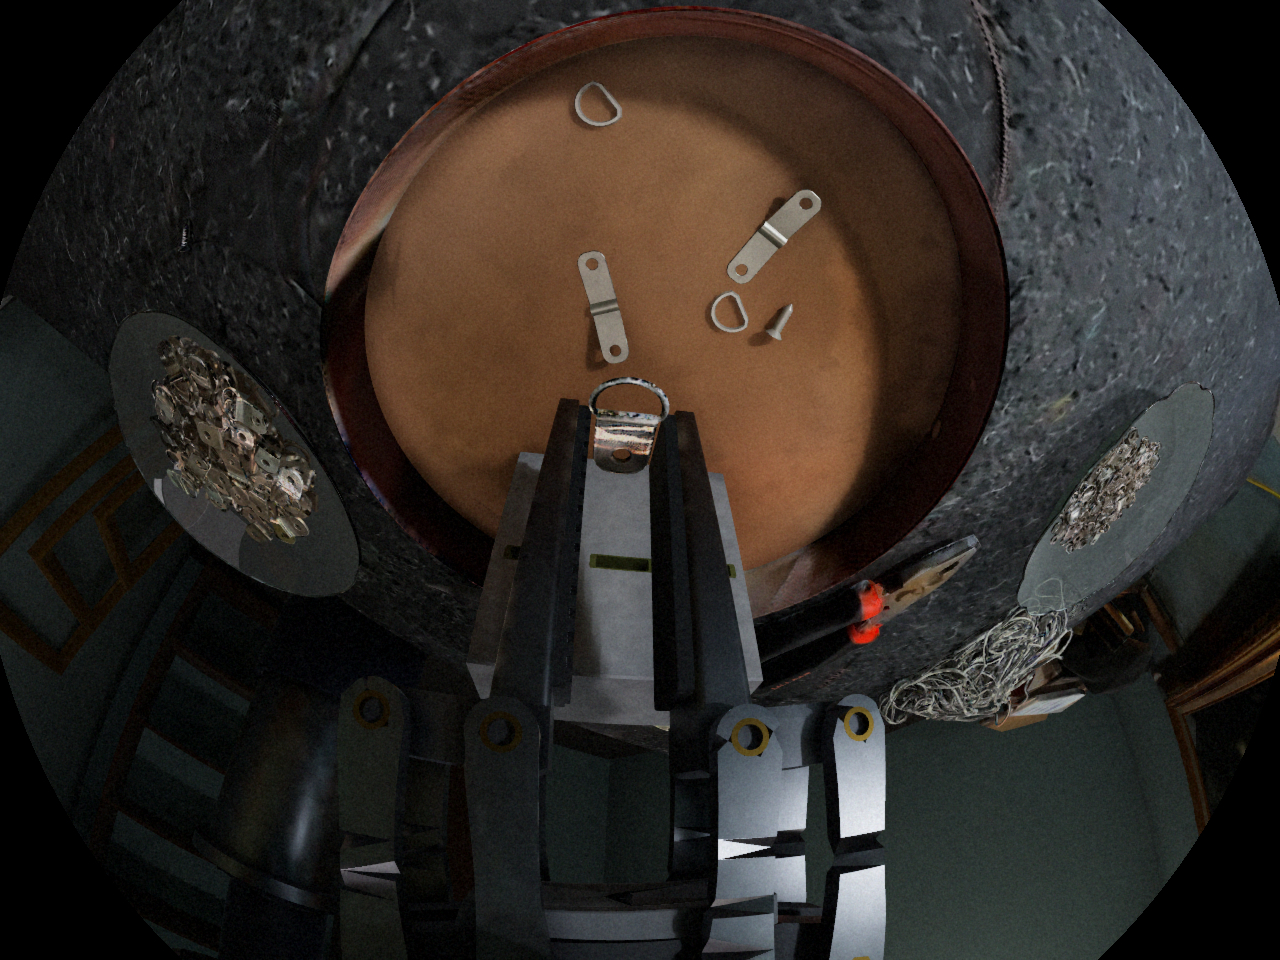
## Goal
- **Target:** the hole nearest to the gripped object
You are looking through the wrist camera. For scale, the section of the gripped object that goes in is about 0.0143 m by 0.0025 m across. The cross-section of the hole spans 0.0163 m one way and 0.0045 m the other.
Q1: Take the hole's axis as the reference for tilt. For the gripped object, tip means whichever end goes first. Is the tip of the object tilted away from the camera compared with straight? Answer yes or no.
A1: yes

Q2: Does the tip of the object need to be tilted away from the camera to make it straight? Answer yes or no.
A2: no

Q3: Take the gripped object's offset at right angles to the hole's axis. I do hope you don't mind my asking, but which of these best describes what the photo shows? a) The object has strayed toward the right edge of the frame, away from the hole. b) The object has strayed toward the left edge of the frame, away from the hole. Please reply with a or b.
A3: b

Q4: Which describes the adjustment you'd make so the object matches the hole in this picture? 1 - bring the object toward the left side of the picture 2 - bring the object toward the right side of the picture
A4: 2

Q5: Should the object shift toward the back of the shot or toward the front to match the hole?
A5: Toward the front

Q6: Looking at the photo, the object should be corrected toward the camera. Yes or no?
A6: Yes

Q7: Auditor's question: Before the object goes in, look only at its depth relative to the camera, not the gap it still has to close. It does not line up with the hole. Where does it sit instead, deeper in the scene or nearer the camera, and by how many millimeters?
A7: Deeper in the scene, 3.6 mm
